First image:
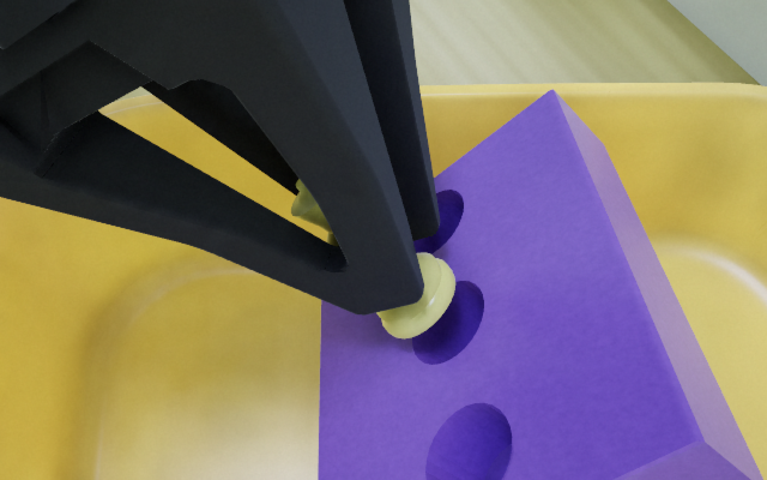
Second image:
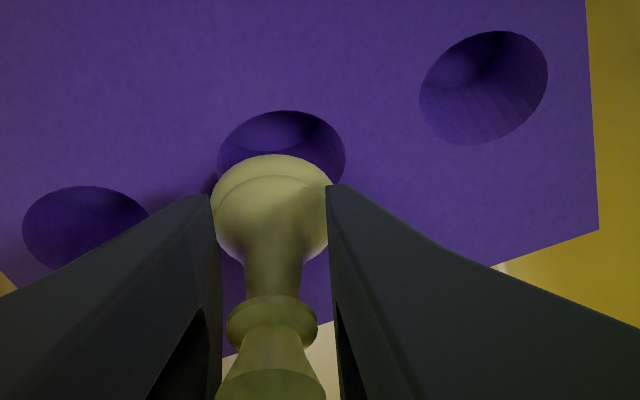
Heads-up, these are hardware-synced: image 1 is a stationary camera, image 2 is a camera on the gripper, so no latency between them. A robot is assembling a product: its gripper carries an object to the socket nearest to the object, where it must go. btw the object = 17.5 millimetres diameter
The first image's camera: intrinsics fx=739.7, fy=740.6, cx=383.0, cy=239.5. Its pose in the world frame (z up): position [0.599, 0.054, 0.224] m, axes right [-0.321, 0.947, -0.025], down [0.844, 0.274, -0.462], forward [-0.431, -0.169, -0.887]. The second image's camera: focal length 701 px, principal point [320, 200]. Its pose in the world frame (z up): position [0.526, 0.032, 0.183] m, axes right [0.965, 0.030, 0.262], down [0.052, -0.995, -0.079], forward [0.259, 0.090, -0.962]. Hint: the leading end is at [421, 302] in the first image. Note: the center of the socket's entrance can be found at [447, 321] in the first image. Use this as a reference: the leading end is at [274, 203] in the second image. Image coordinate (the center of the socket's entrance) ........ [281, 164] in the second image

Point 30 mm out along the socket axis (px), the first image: [338, 242]
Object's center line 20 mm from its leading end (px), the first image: [353, 240]
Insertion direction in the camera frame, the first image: [0.69, 0.52, 0.51]
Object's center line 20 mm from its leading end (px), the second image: [276, 315]
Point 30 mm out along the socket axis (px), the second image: [315, 331]
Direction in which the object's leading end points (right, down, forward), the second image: [-0.06, -0.64, 0.76]
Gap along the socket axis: 0.0059 m
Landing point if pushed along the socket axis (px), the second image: [270, 176]
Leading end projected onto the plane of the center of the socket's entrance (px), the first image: [441, 316]
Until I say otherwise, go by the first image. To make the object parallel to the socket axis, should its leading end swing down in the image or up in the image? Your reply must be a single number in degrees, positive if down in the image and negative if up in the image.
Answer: -5.4
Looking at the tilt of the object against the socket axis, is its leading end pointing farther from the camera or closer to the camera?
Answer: Closer
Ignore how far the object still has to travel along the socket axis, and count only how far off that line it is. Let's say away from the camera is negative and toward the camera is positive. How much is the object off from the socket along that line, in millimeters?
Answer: -2.5 mm
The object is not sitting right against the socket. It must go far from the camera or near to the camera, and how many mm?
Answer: Near to the camera, by 2.5 mm.
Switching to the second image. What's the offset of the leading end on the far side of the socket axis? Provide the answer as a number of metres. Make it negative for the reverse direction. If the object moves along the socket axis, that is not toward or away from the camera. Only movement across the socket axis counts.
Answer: 0.0016
